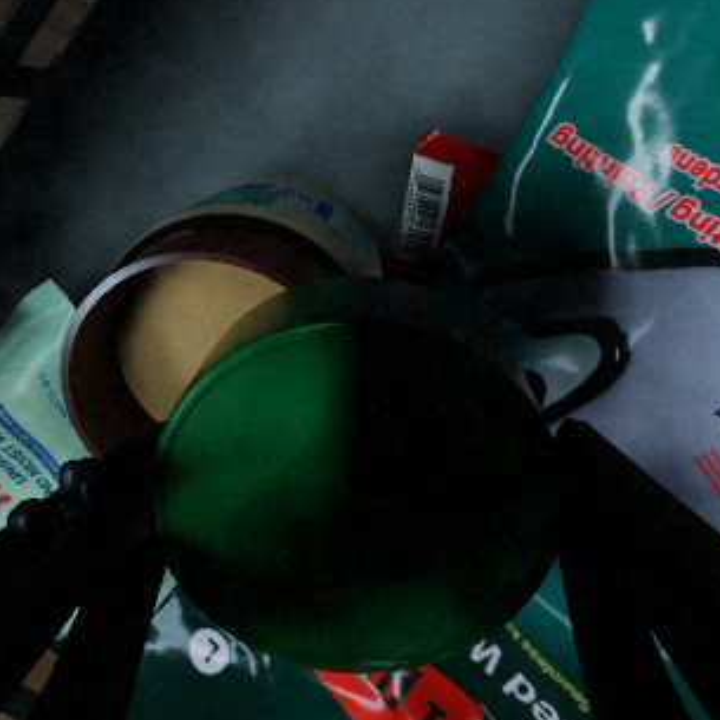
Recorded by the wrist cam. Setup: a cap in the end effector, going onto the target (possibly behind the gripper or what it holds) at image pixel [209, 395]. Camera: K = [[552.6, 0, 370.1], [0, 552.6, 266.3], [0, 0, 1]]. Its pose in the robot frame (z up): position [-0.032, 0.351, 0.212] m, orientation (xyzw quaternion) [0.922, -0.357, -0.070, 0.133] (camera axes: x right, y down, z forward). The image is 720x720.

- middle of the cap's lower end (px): (360, 441)
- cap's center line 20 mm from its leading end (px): (356, 514)
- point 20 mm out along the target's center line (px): (170, 459)
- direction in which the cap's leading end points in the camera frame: [0.02, -0.27, 0.96]
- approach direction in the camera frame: [0.03, -0.29, 0.95]
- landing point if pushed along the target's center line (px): (361, 432)
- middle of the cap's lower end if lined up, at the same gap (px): (203, 404)

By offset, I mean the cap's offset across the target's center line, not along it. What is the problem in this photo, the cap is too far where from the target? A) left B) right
B

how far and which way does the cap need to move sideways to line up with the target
31 mm left

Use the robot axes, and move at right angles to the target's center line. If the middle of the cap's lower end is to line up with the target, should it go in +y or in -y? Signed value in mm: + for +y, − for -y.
26

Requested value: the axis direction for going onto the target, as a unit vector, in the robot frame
[0.00, 0.00, -1.00]

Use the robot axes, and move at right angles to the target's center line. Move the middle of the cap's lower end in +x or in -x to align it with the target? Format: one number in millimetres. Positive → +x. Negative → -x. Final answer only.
-17

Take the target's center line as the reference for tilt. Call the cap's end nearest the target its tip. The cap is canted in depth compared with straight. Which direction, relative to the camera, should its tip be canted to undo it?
Toward the camera

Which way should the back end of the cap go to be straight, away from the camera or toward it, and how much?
Away from the camera, 2 degrees.
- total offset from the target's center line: 31 mm
